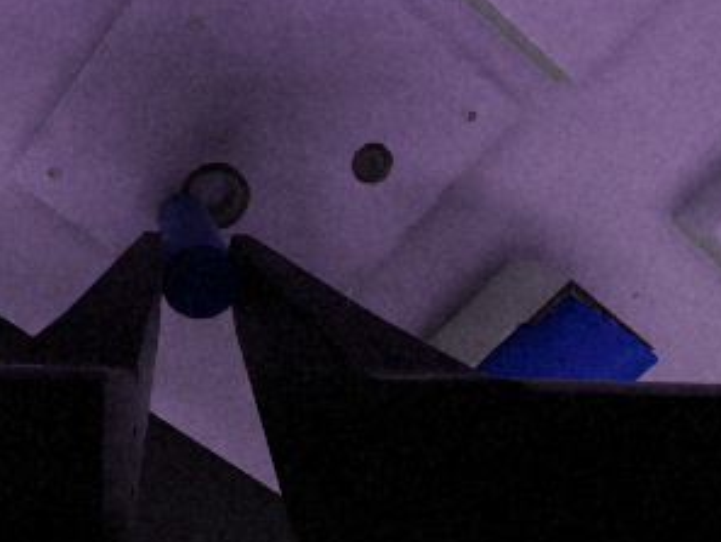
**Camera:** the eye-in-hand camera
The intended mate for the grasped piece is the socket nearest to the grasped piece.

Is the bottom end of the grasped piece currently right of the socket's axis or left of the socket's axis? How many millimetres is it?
left, 11 mm
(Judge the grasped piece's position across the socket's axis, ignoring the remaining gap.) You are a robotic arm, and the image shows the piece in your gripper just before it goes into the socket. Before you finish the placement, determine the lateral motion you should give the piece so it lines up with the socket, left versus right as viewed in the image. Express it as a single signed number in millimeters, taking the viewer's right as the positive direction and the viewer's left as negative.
+11 mm
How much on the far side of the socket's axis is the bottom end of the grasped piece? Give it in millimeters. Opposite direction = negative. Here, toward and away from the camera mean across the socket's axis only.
2
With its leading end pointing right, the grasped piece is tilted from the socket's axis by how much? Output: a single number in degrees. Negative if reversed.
-1.4
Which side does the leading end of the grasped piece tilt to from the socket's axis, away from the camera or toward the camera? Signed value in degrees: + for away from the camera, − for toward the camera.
4.2
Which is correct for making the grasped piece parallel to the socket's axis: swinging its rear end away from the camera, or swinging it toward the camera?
away
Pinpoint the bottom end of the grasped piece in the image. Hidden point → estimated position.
(182,217)
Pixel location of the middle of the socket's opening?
(214,197)
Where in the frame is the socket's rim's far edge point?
(222,222)
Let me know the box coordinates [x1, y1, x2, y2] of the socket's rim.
[187, 171, 242, 223]
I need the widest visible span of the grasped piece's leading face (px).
52 px
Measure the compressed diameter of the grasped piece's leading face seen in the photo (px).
50 px
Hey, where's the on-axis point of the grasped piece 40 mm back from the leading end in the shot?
(195,264)
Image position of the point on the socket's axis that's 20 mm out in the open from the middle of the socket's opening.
(224,219)
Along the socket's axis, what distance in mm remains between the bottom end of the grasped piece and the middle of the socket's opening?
3 mm
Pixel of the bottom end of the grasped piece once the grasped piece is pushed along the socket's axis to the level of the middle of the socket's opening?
(181,214)
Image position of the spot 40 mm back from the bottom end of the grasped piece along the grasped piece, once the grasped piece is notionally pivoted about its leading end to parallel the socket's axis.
(195,277)
